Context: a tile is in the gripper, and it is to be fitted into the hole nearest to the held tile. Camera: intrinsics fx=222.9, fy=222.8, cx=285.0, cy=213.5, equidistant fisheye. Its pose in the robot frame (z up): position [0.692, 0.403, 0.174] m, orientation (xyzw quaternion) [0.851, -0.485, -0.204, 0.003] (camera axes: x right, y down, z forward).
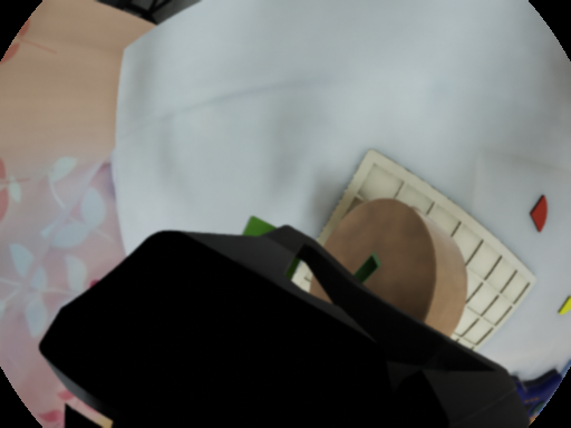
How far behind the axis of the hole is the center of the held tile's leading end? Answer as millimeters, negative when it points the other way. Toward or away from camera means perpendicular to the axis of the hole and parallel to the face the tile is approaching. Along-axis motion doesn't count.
0.5
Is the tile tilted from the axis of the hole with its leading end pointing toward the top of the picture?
No
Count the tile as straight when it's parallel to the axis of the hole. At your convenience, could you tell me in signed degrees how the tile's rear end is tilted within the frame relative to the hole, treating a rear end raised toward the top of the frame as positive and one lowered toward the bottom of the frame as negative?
+7°
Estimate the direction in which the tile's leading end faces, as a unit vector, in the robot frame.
[-0.10, -0.88, -0.47]
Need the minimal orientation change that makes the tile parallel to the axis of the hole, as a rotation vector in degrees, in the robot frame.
[3, -3, 5]
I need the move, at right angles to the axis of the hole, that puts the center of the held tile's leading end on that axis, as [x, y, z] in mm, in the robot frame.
[2.4, 0.6, -1.0]
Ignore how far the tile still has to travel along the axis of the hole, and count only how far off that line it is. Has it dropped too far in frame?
Yes
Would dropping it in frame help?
No
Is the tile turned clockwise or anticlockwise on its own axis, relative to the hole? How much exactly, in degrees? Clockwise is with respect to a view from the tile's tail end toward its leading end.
31° anticlockwise
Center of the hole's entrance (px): [355, 281]
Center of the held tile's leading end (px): [293, 271]
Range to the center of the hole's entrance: 10.7 cm
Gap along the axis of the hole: 32.0 mm
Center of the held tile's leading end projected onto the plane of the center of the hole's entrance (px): [353, 286]
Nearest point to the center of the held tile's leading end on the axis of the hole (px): [295, 264]
